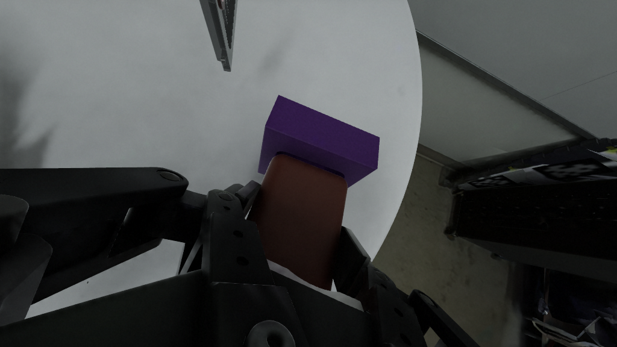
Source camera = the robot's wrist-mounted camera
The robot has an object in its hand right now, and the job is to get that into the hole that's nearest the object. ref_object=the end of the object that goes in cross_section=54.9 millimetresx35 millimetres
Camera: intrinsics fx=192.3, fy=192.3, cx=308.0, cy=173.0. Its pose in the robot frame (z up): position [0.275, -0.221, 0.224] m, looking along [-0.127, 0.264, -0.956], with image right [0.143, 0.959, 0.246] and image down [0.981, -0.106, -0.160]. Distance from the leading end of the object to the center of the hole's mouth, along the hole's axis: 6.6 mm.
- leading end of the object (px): [308, 172]
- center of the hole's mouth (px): [306, 171]
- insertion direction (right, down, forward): [0.23, -0.86, 0.45]
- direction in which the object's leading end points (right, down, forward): [0.24, -0.84, 0.49]
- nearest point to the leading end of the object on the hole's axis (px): [304, 179]
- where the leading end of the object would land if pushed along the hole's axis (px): [310, 165]
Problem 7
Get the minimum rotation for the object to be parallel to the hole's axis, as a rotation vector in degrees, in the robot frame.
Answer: [1, 2, 2]
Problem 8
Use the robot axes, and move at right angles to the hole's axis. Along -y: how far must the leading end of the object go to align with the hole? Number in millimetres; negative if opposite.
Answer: +0.2
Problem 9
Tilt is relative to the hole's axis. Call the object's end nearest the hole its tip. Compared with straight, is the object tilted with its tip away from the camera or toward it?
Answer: It's tilted with its tip away from the camera.
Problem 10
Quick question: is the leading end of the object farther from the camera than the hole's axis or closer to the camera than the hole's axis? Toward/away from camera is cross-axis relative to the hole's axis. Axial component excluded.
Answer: closer
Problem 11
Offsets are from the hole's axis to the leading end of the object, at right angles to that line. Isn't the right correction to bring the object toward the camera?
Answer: No
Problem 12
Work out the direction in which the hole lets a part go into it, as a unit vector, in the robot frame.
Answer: [-0.87, 0.43, -0.24]
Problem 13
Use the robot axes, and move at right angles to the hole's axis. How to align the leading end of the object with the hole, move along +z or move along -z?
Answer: -z
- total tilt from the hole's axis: 3 degrees
